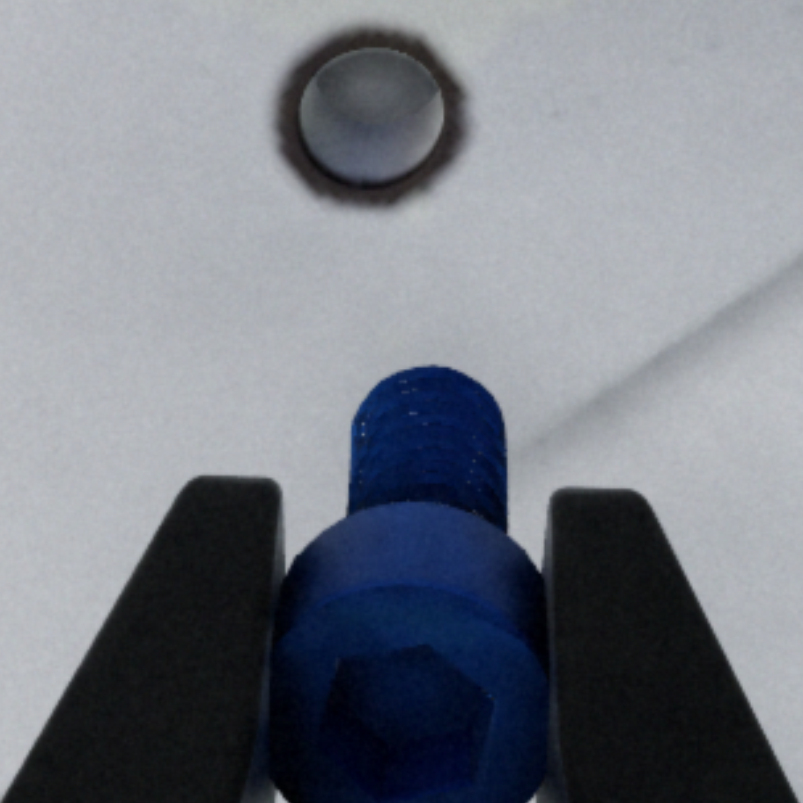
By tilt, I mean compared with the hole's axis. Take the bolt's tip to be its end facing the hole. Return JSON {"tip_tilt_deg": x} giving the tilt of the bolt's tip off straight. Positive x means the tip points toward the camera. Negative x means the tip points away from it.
{"tip_tilt_deg": -5}
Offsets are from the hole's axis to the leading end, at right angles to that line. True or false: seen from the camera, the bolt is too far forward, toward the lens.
False
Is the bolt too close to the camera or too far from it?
Too far
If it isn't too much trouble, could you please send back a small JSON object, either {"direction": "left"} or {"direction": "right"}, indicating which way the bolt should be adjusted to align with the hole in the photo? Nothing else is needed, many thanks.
{"direction": "left"}
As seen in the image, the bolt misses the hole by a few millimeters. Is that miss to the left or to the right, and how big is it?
To the right, 5.1 mm
